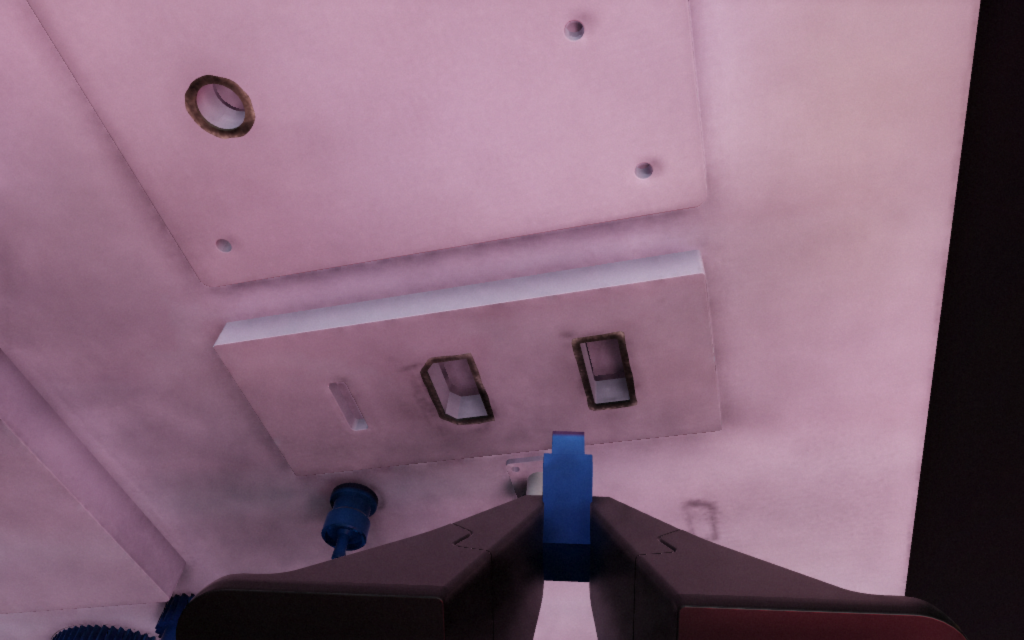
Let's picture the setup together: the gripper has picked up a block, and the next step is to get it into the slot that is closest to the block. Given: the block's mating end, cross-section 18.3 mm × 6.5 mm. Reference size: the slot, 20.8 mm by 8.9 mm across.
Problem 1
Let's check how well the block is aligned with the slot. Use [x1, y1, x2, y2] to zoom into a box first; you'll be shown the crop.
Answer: [400, 230, 810, 640]
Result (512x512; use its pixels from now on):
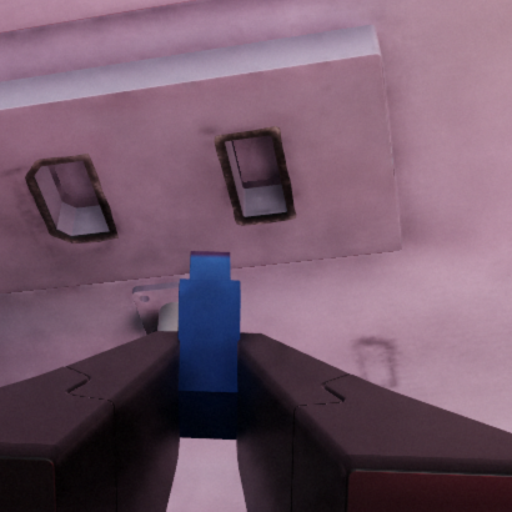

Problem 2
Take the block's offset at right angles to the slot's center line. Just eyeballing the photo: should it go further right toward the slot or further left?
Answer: It should go further right.

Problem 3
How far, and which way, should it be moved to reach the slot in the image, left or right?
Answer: 8 mm right

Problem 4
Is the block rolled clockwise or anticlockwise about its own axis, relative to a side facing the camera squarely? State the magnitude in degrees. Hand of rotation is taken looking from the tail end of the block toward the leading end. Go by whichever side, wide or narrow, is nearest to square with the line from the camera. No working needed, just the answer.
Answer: 0.3 degrees anticlockwise

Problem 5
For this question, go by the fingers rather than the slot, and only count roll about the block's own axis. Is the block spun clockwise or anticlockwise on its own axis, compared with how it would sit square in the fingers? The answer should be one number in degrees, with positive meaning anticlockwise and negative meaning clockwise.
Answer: -0.4

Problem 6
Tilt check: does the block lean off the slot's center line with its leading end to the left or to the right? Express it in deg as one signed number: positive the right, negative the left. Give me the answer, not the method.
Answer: -0.3

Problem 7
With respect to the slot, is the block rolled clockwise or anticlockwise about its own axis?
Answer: clockwise

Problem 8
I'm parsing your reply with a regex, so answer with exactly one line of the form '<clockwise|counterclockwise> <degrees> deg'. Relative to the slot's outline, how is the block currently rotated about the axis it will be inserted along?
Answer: clockwise 11.5 deg

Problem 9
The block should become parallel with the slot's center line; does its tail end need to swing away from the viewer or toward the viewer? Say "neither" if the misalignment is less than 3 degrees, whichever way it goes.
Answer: away

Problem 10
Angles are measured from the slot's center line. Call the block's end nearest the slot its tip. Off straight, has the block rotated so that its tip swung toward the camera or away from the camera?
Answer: Away from the camera

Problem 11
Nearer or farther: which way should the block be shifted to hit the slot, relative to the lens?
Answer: Nearer
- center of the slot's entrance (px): [256, 179]
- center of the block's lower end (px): [209, 294]
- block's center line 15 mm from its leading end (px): [208, 358]
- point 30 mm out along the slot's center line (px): [261, 304]
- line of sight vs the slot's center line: 43.4 degrees
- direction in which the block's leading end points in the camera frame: [0.08, -0.50, 0.86]
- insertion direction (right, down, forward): [0.07, -0.64, 0.77]
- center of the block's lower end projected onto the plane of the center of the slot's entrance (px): [212, 183]
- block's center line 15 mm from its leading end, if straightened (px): [208, 369]
